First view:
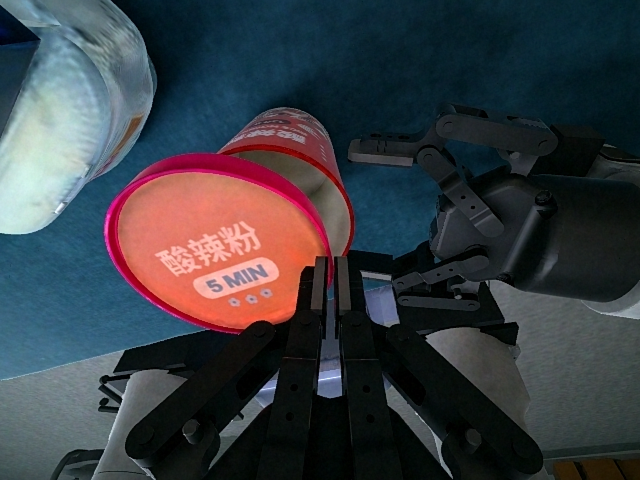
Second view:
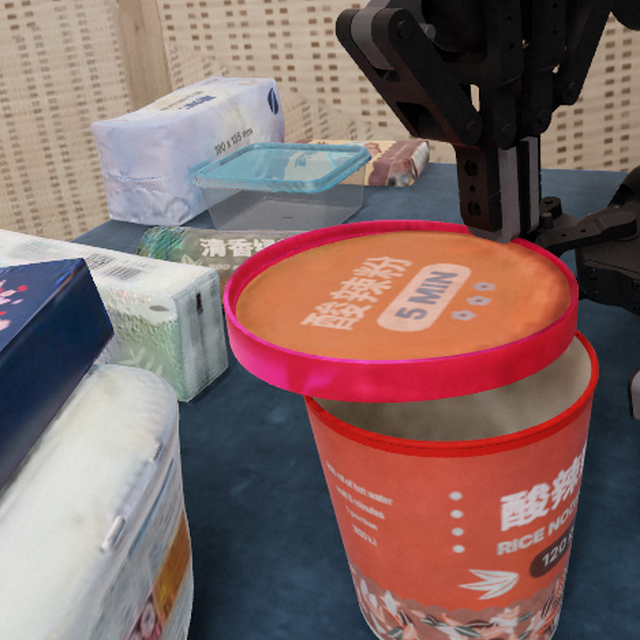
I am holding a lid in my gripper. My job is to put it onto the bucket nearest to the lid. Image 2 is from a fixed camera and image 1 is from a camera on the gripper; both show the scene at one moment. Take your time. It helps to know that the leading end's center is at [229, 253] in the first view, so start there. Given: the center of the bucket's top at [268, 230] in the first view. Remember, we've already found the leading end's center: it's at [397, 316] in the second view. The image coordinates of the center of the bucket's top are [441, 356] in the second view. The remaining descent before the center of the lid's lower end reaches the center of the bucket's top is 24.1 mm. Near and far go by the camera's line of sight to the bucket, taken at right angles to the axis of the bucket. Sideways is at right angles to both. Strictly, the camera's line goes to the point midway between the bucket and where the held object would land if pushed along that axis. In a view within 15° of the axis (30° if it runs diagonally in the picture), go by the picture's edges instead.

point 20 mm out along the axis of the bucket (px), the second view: [438, 309]
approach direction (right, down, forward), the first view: [0.02, -0.63, 0.78]
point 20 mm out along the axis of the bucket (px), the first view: [263, 251]

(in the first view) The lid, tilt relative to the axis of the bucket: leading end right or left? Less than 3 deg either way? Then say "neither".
neither

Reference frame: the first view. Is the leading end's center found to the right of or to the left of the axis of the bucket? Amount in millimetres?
left, 18.5 mm
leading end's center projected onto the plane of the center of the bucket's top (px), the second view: [402, 375]
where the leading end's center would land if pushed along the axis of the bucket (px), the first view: [238, 228]
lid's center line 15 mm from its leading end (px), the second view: [393, 278]
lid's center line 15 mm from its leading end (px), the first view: [222, 271]

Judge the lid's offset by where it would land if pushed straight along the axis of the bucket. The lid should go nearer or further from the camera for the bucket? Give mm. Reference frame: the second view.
Further, 11.9 mm.

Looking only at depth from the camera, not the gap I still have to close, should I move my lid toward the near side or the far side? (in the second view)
Toward the far side.

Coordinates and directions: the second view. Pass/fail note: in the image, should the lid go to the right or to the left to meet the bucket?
To the right

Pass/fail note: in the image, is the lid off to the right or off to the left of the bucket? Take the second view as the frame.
Off to the left
